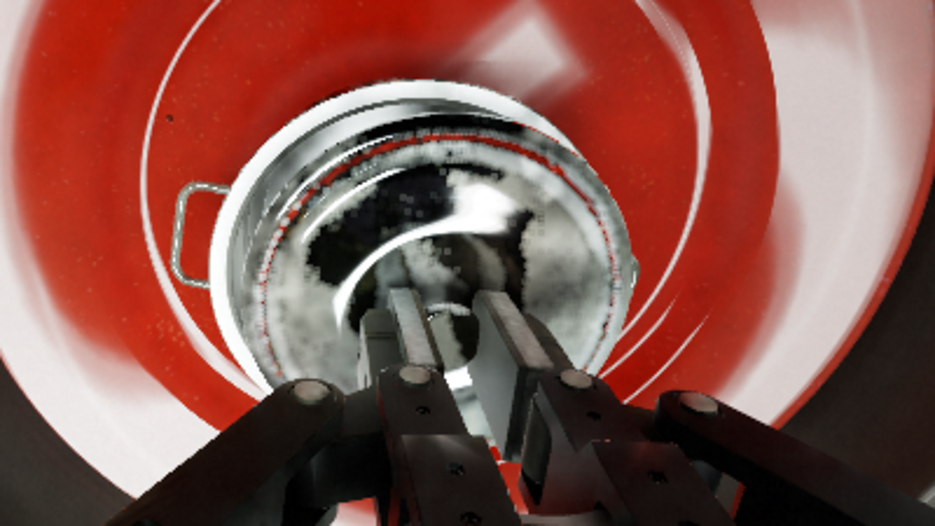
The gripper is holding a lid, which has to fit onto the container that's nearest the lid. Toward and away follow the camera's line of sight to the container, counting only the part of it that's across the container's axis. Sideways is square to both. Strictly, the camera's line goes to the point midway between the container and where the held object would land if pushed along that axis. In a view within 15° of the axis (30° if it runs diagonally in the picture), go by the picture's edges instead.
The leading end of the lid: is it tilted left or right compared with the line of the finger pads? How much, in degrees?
0°
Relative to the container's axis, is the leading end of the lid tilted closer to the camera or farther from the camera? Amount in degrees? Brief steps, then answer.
If it were straight, the lid would be seen about 30° from end-on
It's seen about 30° from end-on
Its back end leans 30 - 30 = 0°
Final answer: 0°
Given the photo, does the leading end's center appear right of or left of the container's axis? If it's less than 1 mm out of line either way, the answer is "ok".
Right
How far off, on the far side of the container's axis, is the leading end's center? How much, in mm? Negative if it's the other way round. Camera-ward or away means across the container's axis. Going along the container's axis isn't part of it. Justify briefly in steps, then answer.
Leading end at (433, 303), container at (407, 282)
Gap along the axis ≈ 1.4 mm
Pushed straight on, it lands at (432, 300)
Its miss has a component of 24.9 px farther from the camera
Scale that way ≈ 3.48 px/mm
Offset = 24.9 / 3.48 = 7.2 mm
Final answer: +7.2
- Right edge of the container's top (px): (611, 218)
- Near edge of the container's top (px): (344, 91)
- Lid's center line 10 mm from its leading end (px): (440, 323)
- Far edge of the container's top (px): (458, 433)
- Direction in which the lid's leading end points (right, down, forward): [0.02, -0.42, 0.91]
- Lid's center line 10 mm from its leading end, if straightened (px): (440, 323)
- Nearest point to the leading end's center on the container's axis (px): (408, 284)
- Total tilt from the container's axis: 0°
